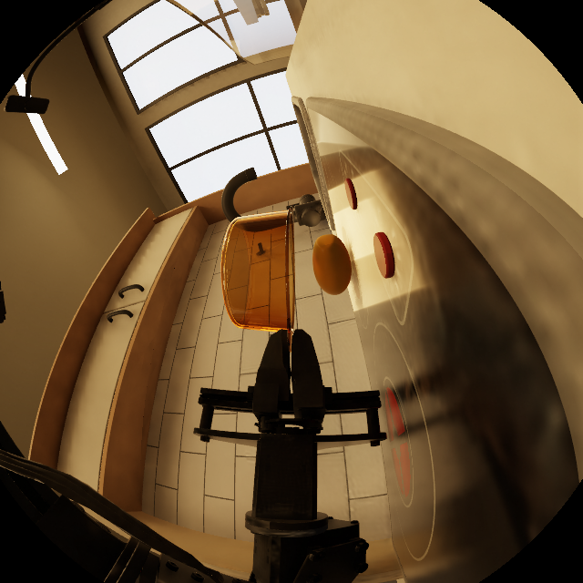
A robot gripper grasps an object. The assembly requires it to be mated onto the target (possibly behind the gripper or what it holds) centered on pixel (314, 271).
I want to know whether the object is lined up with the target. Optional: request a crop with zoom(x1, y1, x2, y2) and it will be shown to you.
zoom(160, 150, 390, 380)
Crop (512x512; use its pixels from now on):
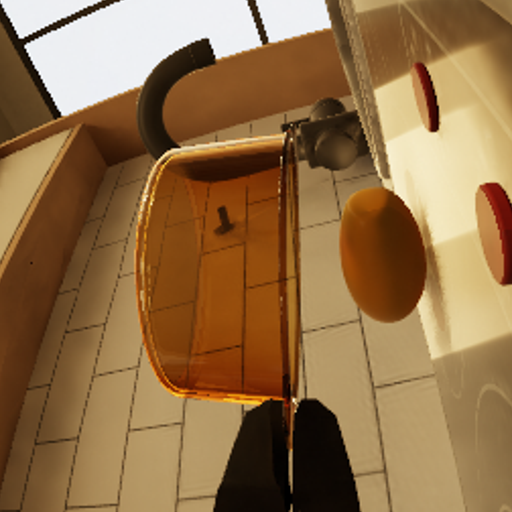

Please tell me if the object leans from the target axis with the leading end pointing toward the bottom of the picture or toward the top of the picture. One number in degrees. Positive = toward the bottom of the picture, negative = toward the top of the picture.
12

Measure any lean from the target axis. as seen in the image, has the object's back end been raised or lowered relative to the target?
it's been raised.

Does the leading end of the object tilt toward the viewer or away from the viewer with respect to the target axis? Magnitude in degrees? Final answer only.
6° away

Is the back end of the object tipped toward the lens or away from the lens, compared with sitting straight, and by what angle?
Toward the lens, 6°

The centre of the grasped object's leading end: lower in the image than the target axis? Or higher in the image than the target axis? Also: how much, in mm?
3.2 mm higher

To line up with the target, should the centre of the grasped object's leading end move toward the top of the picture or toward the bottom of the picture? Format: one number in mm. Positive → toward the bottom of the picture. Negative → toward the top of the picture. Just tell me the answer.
3.2

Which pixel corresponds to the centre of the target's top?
[343, 270]

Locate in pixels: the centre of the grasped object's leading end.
[295, 270]

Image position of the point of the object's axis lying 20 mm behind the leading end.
[230, 271]

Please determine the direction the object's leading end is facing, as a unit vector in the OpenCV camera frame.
[1.00, -0.01, -0.05]

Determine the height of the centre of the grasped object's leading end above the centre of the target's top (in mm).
14.2

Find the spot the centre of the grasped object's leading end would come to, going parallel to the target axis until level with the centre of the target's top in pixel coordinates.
[340, 260]
